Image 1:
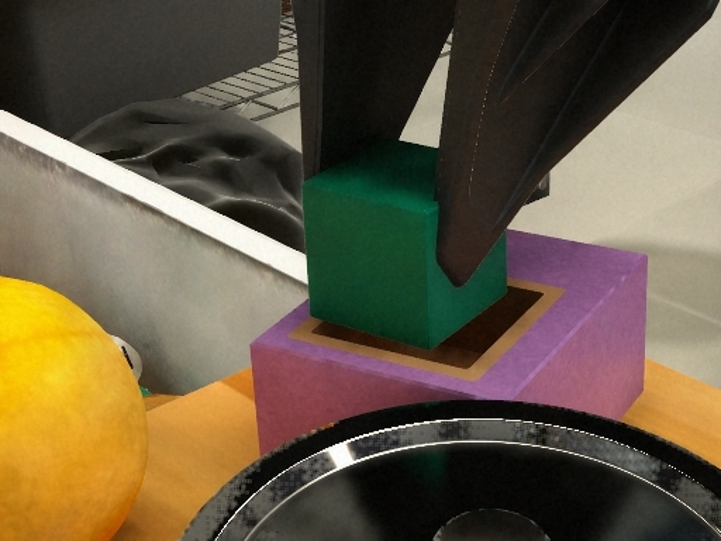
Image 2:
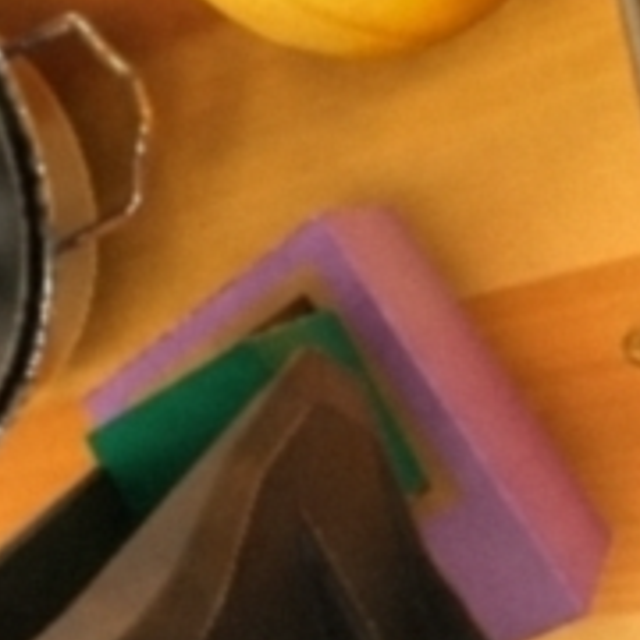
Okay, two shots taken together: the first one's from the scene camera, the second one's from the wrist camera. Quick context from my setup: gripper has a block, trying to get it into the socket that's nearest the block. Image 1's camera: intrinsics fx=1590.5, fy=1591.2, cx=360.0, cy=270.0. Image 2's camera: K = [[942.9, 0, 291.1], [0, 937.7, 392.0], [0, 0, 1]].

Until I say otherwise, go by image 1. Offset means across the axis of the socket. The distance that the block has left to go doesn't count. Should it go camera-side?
Yes.

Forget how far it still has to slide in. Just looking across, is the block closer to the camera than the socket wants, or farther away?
farther away
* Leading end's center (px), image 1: (409, 306)
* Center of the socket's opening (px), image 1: (429, 312)
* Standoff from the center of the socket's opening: 0 mm
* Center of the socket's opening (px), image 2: (283, 445)
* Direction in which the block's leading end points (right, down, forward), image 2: [0.41, -0.22, 0.89]

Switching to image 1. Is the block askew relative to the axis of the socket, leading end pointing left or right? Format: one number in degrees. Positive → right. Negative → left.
0

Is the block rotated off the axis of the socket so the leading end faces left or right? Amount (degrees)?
0 deg
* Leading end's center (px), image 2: (303, 432)

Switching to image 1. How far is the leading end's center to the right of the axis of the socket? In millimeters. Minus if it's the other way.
-4
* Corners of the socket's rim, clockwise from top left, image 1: (309, 332), (396, 262), (545, 293), (467, 369)
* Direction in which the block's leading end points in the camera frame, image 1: [0.05, 0.90, 0.43]
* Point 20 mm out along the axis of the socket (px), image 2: (222, 483)
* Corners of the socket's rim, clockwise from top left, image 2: (149, 407), (305, 291), (434, 488), (263, 585)
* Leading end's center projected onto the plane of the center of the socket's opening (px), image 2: (305, 431)
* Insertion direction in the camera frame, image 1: [0.05, 0.90, 0.43]
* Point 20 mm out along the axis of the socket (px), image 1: (425, 221)

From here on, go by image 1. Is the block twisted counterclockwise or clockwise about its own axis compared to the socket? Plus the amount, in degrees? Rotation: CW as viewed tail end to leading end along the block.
5 deg clockwise

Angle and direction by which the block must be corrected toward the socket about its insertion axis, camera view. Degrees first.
5° counterclockwise
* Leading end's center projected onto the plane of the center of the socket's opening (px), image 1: (409, 308)
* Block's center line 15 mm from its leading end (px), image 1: (406, 238)
